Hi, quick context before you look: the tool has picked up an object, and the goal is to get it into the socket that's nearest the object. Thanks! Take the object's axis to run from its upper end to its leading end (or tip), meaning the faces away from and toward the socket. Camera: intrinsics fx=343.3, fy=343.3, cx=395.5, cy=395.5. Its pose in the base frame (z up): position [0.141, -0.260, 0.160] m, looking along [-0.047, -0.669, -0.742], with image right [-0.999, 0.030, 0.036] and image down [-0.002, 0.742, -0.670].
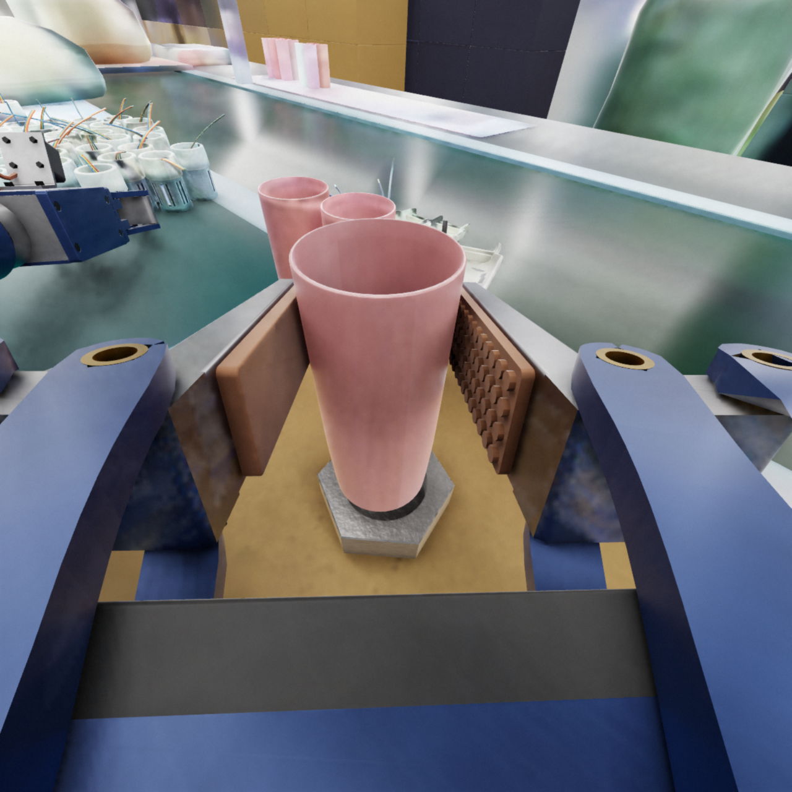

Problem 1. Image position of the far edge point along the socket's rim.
(386, 444)
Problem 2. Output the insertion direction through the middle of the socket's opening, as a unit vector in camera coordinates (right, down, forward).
[-0.04, 0.67, 0.74]
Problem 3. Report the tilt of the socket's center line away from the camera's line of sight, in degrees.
28 degrees
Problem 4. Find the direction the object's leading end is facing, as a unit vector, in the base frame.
[-0.01, 0.02, -1.00]
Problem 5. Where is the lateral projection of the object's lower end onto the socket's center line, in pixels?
(386, 463)
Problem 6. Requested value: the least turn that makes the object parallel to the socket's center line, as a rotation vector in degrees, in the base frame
[-1, 0, 0]
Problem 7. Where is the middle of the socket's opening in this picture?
(385, 479)
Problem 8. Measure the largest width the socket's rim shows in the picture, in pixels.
84 px
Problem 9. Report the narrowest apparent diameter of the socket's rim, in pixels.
76 px
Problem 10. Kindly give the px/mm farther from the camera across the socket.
2.0
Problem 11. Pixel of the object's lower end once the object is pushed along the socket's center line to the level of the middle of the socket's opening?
(380, 486)
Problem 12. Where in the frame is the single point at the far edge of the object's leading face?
(381, 436)
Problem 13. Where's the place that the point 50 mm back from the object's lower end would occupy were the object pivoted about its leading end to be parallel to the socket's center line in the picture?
(381, 388)
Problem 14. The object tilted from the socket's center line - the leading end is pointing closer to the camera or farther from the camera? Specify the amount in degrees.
closer, 1 degree
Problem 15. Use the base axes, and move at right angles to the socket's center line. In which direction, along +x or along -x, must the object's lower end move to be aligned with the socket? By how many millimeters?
-x, 2.1 mm
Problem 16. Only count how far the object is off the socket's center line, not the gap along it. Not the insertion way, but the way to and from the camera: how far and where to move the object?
3.6 mm farther from the camera
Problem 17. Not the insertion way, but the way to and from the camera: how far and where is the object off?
3.6 mm too close to the camera
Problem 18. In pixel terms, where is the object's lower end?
(380, 471)
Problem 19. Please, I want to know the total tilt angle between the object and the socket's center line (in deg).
1 degree
